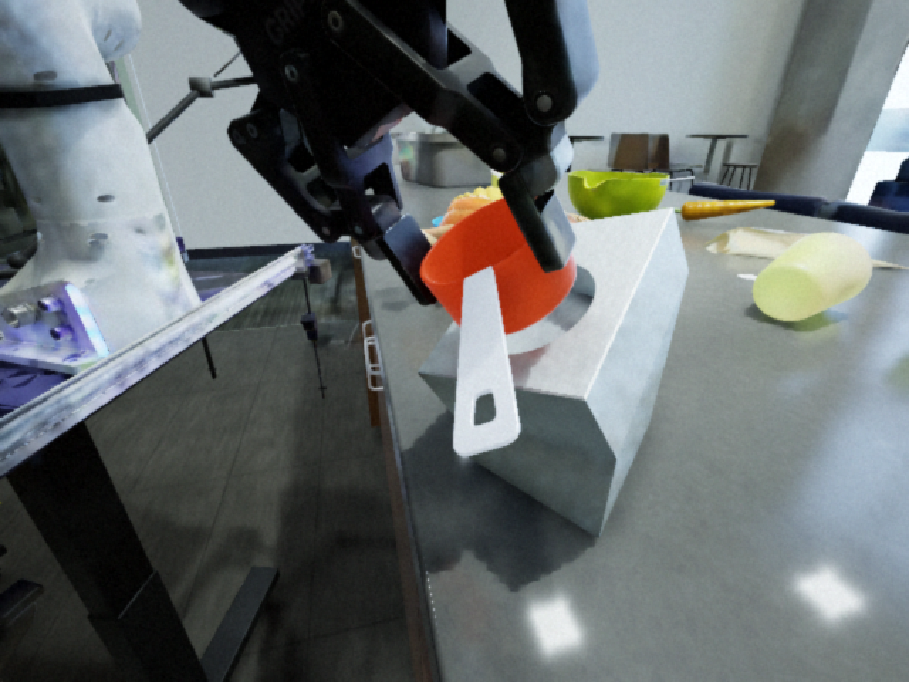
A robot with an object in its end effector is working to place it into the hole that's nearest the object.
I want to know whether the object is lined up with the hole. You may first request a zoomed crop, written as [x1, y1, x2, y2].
[410, 210, 670, 470]
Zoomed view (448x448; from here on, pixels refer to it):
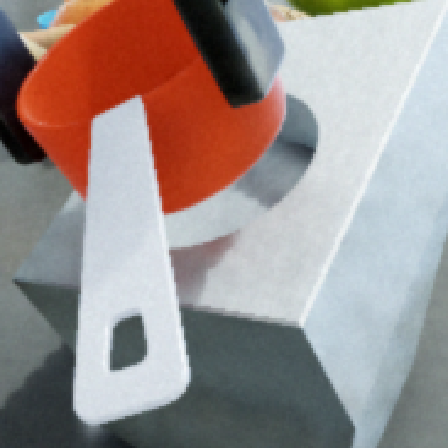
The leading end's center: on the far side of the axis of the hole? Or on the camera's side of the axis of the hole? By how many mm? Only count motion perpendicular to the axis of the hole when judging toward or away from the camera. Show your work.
Leading end at (182, 147), hole at (204, 163)
Gap along the axis ≈ 11.6 mm
Pushed straight in, it lands at (199, 178)
Its miss has a component of 10.1 px towards the camera
Scale that way ≈ 2.08 px/mm
Offset = 10.1 / 2.08 = 4.9 mm
Answer: 4.9 mm to the camera's side
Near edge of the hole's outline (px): (241, 227)
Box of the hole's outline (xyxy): [105, 90, 318, 248]
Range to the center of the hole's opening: 20.5 cm
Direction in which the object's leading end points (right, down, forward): [0.50, 0.68, 0.53]
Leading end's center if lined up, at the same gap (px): (188, 132)
